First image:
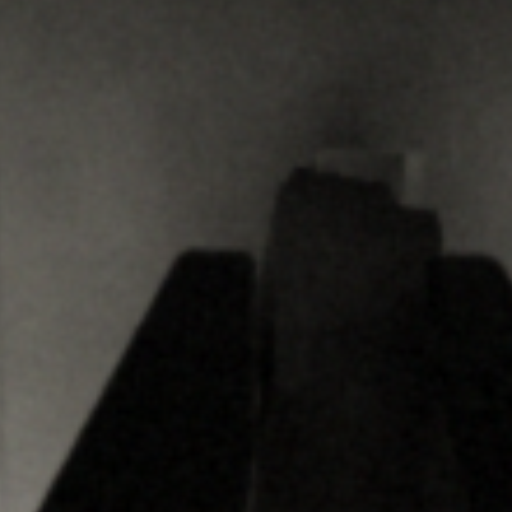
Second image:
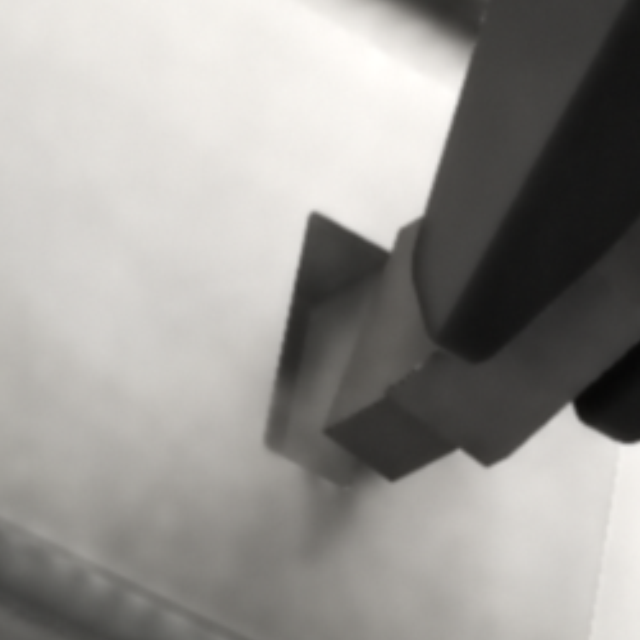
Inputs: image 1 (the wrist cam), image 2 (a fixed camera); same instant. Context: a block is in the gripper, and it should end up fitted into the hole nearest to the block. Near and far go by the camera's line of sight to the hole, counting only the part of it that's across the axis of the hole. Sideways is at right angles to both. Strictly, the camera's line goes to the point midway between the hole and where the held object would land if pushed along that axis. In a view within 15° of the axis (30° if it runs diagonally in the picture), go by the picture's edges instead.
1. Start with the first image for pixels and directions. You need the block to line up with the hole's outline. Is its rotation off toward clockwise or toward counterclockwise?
It's off toward clockwise.
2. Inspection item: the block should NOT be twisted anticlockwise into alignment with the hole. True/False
False
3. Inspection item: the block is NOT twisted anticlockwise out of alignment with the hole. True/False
True
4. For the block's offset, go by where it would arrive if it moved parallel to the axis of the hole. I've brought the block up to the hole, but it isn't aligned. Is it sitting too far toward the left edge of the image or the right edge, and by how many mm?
The left edge, 4 mm
